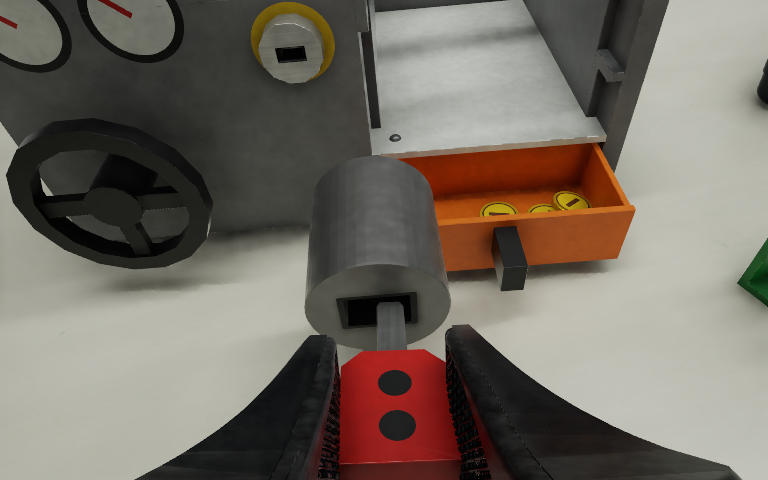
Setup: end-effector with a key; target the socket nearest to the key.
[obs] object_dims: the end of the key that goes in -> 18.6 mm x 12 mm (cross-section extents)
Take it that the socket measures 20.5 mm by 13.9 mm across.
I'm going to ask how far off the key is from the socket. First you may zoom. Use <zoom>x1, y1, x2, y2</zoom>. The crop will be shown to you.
<zoom>210, 190, 500, 480</zoom>
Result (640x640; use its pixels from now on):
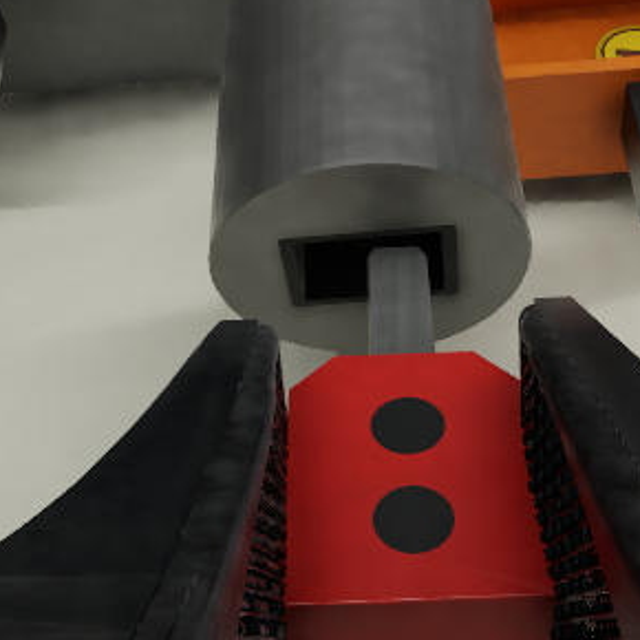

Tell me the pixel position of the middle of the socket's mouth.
(371, 267)

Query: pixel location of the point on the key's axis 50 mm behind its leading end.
(414, 566)

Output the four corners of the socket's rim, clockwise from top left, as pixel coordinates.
(293, 244), (441, 231), (444, 289), (305, 301)

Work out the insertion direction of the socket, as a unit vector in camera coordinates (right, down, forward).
[-0.05, -0.72, 0.69]

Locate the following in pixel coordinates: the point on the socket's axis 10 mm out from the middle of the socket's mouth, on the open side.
(374, 327)

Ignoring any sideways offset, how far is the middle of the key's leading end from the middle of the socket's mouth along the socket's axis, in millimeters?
1.5 mm

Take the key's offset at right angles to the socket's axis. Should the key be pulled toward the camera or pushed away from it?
pushed

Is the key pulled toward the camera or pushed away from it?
pulled

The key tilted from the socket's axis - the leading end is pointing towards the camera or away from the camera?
away

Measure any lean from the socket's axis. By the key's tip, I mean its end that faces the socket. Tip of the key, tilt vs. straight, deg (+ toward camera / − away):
-15°

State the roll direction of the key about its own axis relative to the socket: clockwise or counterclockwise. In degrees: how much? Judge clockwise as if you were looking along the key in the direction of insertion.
clockwise, 3 degrees

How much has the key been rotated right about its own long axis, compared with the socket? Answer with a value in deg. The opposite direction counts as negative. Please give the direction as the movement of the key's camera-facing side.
3

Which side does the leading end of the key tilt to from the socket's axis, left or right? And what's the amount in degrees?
right, 1 degree

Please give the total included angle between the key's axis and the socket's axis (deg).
15 degrees
